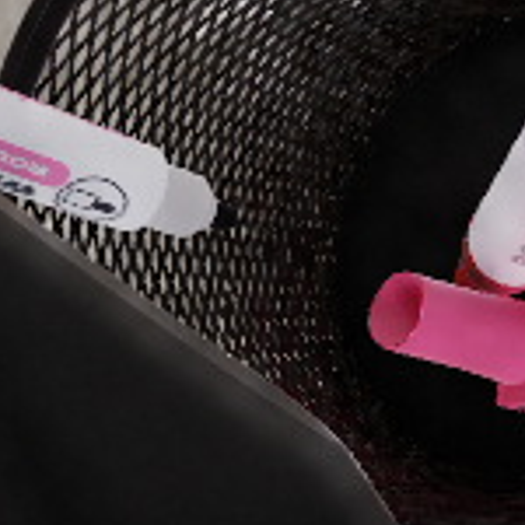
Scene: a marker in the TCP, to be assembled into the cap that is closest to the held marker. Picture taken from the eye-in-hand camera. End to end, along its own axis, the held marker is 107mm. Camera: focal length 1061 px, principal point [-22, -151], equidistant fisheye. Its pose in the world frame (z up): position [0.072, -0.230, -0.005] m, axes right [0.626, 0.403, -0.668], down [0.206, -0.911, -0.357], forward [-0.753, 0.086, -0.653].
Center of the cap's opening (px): [395, 310]
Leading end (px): [239, 223]
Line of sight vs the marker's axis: 50 degrees
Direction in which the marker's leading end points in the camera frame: [0.85, 0.43, 0.32]
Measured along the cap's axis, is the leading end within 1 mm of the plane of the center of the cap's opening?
No
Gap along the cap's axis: 28 mm
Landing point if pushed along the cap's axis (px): [409, 277]
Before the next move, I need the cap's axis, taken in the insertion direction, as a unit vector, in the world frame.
[0.50, 0.00, -0.87]
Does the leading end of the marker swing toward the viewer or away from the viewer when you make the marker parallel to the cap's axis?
Toward
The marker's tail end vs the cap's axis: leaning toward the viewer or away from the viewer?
Toward
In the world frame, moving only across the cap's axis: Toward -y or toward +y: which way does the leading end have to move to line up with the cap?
-y
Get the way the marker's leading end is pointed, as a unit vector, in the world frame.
[0.37, -0.02, -0.93]
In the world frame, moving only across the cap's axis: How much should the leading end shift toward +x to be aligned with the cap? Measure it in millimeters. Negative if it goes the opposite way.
0
